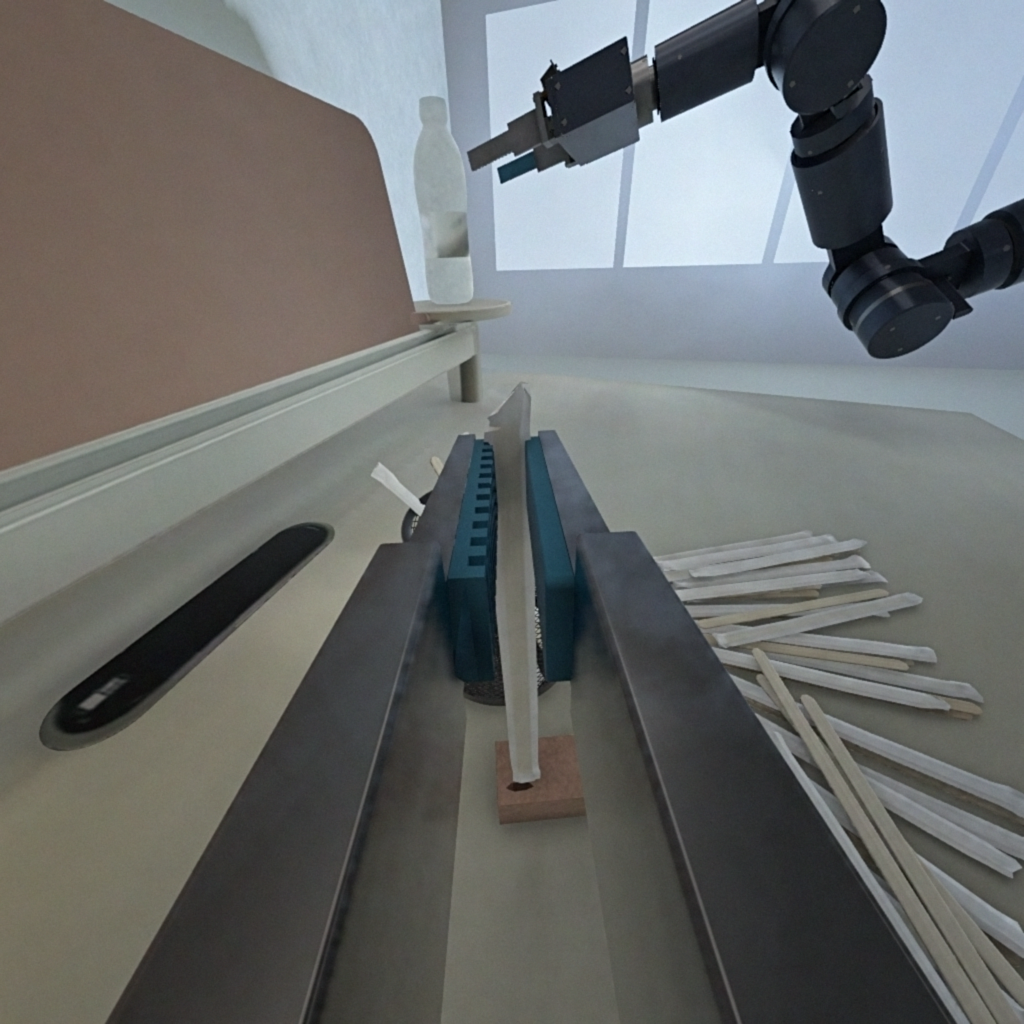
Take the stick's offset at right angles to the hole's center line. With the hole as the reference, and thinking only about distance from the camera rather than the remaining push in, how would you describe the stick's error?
Closer to the camera than the target
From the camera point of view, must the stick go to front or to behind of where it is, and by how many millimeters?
To behind, 5.3 mm
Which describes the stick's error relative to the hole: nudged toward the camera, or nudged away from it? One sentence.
It's nudged toward the camera.
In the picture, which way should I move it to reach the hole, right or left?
left
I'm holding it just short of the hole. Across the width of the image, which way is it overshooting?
To the right.
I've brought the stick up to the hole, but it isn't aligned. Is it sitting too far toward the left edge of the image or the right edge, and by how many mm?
The right edge, 2.7 mm
